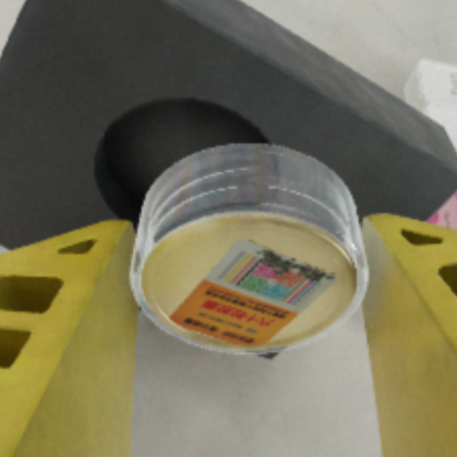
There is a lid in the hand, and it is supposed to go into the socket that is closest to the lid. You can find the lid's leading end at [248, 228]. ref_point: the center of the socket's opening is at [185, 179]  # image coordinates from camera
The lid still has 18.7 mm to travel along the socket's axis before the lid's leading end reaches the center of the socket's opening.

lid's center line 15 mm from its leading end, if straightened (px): [249, 291]
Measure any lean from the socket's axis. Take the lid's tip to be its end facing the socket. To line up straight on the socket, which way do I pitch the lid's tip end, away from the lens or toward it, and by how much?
Away from the lens, 2°
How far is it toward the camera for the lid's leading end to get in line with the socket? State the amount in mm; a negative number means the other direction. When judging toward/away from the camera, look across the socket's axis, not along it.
-4.5
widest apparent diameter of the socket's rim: 187 px
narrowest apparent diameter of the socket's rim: 146 px
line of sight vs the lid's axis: 45°
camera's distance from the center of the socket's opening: 12.0 cm
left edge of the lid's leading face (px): [141, 220]
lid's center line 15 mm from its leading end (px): [249, 293]
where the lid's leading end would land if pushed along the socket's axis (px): [248, 167]
